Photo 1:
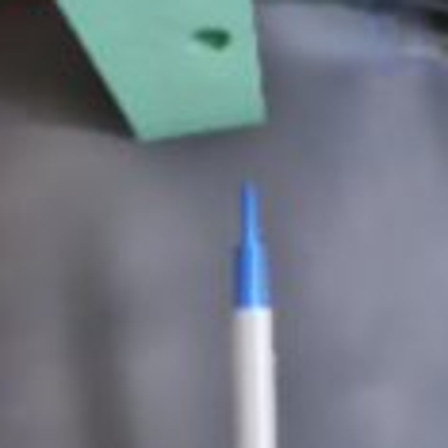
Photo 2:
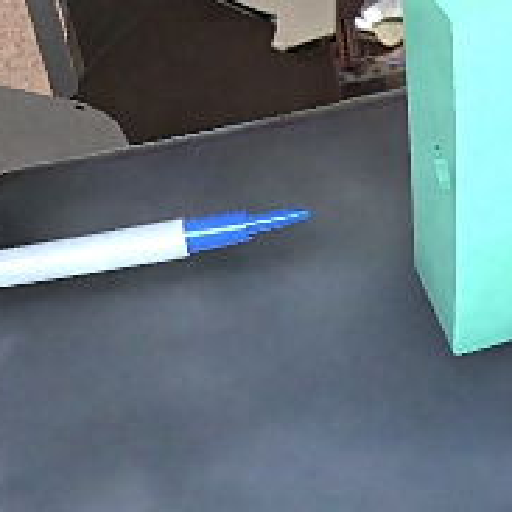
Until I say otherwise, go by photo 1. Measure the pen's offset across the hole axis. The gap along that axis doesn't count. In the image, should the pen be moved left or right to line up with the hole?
Left
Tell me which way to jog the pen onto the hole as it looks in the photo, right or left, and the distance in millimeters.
Left, 3.0 millimeters
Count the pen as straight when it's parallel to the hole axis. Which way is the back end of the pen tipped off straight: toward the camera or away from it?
The back end is tipped away from the camera.
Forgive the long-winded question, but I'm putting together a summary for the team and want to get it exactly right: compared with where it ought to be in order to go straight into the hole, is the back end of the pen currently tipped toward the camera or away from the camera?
Away
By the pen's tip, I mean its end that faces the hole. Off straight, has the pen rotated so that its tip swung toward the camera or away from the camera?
Toward the camera
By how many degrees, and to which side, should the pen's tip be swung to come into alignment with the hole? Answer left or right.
6 degrees, left
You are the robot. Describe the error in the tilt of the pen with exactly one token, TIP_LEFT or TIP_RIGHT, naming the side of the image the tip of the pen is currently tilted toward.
TIP_RIGHT
